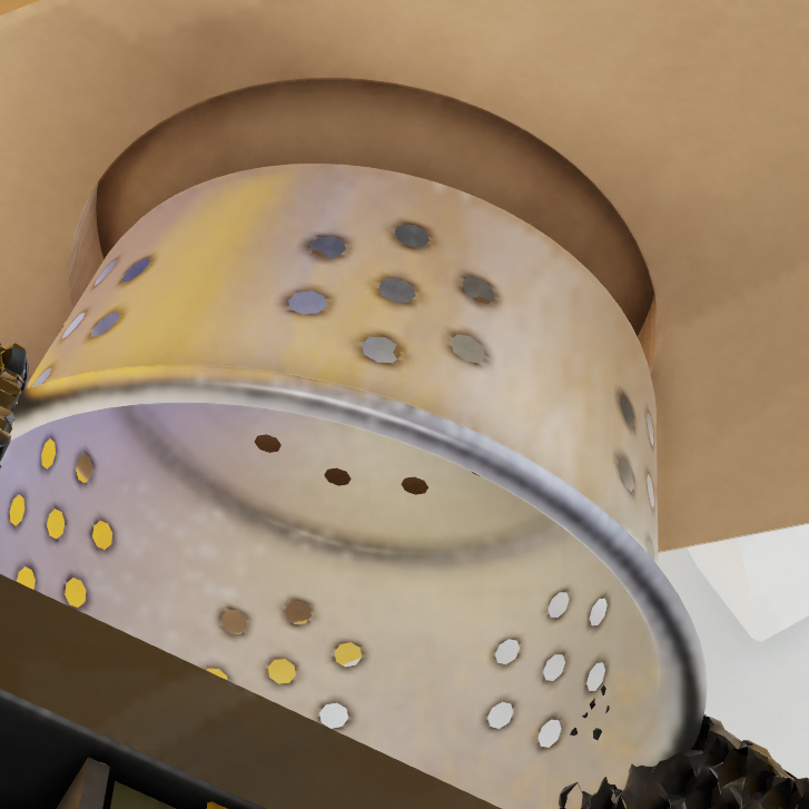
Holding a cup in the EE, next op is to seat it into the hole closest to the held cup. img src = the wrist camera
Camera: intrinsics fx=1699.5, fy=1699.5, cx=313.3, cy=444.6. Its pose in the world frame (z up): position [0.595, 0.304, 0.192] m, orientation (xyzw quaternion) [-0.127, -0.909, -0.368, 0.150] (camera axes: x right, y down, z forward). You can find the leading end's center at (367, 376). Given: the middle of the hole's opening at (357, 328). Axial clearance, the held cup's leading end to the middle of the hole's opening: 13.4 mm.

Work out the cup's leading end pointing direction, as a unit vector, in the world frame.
[-0.57, -0.05, -0.82]
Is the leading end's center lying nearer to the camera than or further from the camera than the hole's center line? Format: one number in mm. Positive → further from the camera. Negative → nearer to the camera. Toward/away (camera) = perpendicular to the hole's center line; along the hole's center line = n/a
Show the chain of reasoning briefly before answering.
Leading end at (367, 376), hole at (357, 328)
Gap along the axis ≈ 13.4 mm
Pushed straight in, it lands at (383, 293)
Its miss has a component of 39.6 px nearer to the camera
Scale that way ≈ 6.67 px/mm
Offset = 39.6 / 6.67 = 5.9 mm
=> -5.9
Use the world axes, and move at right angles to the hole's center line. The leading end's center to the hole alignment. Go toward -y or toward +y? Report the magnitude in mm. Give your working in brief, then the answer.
Move to the right ≈ -2.1 mm, along [-0.84, 0.24, 0.49]
Move further from the camera ≈ 5.9 mm, along [0.21, 0.97, -0.12]
y: -2.1 × 0.24 + 5.9 × 0.97 = 5.2 mm
=> 5.2 mm +y
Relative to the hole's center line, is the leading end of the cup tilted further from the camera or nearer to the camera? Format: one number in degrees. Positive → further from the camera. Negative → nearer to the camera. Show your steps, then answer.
If it were straight, the cup would be seen about 44° from end-on
It's seen about 48° from end-on
Its back end leans 48 - 44 = 4° further from the camera, so its leading end points nearer to the camera
=> -4
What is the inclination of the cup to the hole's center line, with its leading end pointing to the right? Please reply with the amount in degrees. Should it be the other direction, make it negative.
3
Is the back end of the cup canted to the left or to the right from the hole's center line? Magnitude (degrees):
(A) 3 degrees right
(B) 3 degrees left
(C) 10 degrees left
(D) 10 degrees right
B
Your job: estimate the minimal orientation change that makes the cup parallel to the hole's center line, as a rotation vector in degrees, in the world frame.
[2, -4, -1]
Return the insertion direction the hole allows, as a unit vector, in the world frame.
[-0.51, 0.00, -0.86]
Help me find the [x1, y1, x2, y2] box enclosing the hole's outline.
[70, 79, 656, 523]
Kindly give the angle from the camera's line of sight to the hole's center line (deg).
43
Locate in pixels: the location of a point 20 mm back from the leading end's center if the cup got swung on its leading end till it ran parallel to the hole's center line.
(340, 519)
